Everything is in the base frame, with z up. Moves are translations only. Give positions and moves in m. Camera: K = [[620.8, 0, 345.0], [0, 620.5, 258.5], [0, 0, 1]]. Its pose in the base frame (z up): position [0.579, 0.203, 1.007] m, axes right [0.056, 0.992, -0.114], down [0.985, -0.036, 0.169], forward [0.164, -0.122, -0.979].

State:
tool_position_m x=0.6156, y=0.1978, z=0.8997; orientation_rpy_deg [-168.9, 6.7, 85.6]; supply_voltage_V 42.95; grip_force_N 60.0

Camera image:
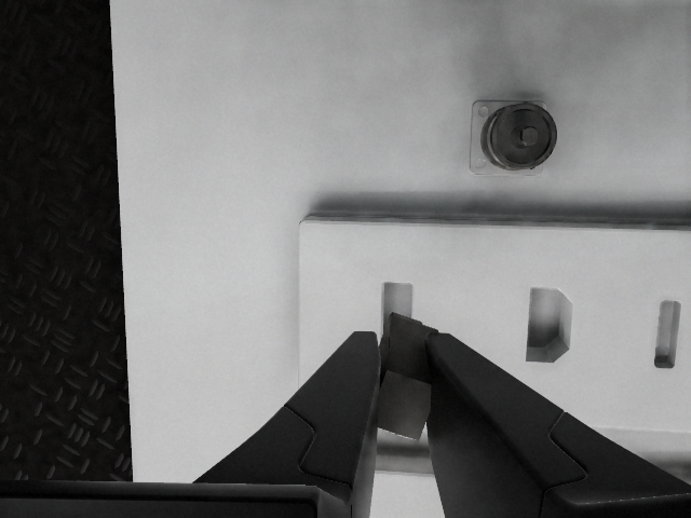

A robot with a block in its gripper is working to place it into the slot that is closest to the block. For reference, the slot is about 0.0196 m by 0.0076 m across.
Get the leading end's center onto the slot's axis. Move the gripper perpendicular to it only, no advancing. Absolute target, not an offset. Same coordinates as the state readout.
x=0.6155, y=0.1977, z=0.8997

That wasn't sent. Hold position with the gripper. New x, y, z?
x=0.6156, y=0.1978, z=0.8997
